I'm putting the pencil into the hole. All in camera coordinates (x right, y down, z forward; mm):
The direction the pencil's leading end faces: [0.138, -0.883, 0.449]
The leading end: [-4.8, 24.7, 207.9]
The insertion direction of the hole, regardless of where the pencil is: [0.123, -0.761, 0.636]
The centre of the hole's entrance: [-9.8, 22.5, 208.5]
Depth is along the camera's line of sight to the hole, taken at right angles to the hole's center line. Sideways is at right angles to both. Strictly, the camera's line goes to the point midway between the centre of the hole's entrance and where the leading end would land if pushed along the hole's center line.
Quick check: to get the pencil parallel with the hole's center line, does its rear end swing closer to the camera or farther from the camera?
closer
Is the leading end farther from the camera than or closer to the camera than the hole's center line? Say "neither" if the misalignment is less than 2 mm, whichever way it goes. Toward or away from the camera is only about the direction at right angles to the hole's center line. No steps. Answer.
neither
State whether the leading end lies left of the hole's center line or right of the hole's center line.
right
